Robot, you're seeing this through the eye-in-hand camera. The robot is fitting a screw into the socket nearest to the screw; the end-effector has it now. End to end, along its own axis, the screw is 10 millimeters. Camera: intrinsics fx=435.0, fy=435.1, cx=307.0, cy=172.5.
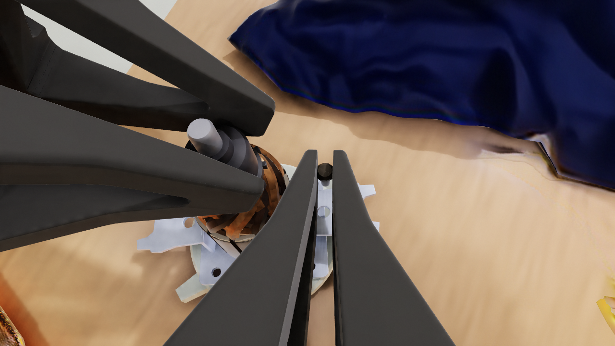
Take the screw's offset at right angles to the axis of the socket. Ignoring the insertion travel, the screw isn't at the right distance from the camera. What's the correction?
Bring it closer to the camera.

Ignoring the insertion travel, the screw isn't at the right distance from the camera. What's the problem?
It's too far from the camera.

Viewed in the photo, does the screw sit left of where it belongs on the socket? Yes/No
No

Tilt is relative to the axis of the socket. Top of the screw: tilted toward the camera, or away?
Toward
